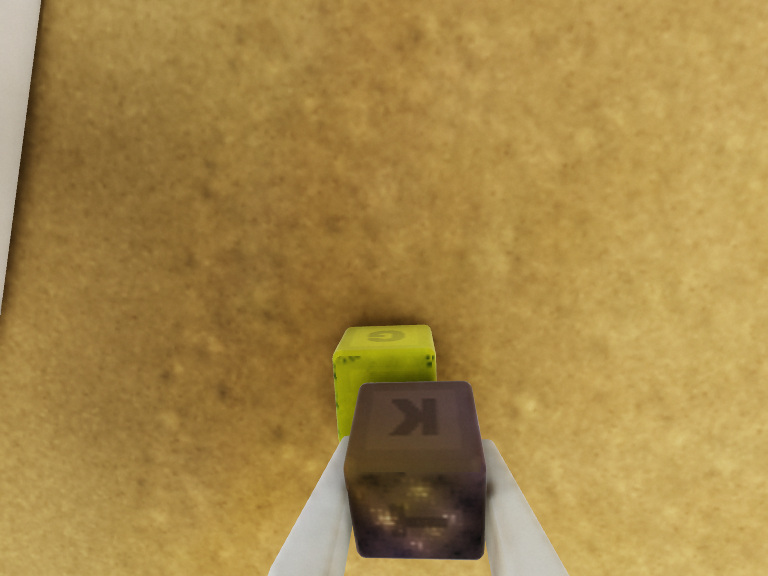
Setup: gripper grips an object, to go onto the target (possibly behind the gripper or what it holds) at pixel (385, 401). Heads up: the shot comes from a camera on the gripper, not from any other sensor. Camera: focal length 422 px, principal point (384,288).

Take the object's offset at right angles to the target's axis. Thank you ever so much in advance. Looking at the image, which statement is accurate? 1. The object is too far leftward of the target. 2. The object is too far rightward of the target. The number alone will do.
2
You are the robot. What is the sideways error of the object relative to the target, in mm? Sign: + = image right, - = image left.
+11.2 mm
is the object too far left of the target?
no
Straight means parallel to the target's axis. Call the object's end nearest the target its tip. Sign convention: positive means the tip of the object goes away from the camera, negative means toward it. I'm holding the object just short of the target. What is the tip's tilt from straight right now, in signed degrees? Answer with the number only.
-15
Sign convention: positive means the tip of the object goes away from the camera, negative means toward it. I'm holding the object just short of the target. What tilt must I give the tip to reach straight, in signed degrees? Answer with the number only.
15
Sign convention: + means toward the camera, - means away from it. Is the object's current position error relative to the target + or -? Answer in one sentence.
The error is -.
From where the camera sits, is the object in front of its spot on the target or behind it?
behind
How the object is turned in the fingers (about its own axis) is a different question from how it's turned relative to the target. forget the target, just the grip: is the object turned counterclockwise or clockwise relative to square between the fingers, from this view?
counterclockwise
